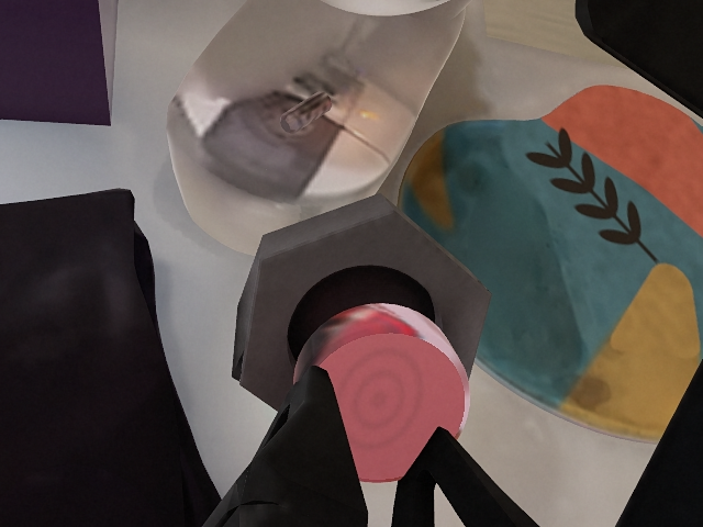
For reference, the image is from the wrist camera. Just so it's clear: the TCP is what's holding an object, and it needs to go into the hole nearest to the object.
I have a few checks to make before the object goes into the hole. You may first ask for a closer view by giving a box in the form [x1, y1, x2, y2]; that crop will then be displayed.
[250, 160, 590, 500]
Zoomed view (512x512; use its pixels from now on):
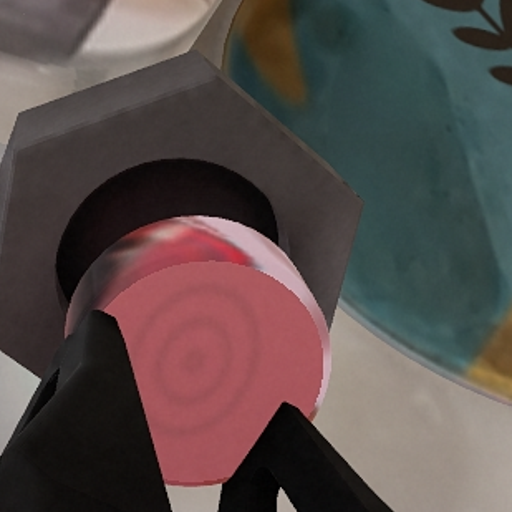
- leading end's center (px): (188, 327)
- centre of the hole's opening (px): (174, 271)
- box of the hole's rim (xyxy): [55, 158, 290, 377]
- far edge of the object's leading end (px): (218, 428)
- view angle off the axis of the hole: 25 deg
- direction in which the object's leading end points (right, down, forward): [-0.10, -0.29, 0.95]
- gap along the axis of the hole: 12.3 mm
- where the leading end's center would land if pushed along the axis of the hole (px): (179, 300)
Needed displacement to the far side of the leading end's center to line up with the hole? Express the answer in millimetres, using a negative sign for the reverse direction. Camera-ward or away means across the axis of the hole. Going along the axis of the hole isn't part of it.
-6.4
